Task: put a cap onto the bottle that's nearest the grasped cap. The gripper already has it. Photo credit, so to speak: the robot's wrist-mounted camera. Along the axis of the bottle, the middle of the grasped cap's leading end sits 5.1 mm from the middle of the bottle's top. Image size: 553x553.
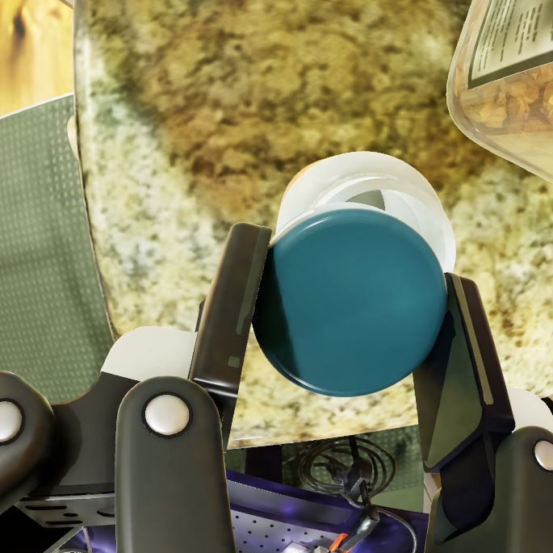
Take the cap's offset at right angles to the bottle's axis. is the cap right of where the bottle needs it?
no

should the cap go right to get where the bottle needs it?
yes

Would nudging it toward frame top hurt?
No

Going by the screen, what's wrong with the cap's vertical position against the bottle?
It's low

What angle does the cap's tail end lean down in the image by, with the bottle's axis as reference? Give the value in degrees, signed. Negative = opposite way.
1
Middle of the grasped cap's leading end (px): [343, 290]
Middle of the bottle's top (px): [382, 257]
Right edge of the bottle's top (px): [456, 255]
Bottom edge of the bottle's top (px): [381, 331]
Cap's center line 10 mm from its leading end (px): [350, 306]
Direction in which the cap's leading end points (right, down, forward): [-0.16, -0.33, 0.93]
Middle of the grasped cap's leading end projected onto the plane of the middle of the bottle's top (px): [340, 284]
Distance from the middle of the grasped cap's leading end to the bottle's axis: 11.5 mm
